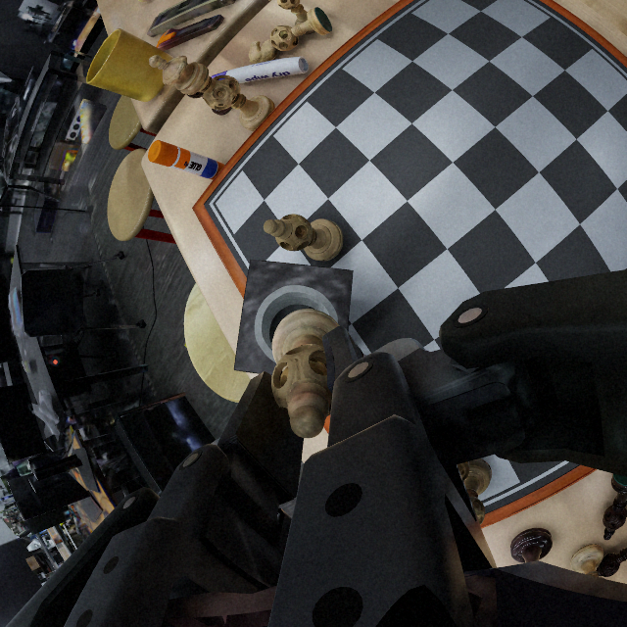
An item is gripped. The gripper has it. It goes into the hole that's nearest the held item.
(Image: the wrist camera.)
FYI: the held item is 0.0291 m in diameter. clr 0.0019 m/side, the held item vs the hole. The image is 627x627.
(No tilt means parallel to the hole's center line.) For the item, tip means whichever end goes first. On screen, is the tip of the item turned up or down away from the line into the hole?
up
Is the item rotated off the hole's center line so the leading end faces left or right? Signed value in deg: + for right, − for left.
0
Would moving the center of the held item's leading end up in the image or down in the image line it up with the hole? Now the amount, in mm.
Up, 8.9 mm
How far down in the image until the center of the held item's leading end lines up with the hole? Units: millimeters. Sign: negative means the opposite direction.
-8.9
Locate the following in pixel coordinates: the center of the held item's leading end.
(308, 342)
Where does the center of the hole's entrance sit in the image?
(296, 325)
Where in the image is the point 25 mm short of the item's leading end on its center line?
(307, 362)
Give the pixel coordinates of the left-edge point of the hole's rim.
(261, 325)
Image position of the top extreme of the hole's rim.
(296, 291)
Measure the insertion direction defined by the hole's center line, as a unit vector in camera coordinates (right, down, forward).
[-0.01, 0.16, 0.99]
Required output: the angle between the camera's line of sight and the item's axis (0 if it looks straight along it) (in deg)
17°
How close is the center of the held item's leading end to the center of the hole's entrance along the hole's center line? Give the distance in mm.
Unclear when looking along the axis: roughly 6 to 22 mm. A side view would help.
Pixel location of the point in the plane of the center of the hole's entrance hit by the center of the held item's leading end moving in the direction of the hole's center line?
(308, 344)
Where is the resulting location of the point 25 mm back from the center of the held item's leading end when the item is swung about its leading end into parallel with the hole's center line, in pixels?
(308, 336)
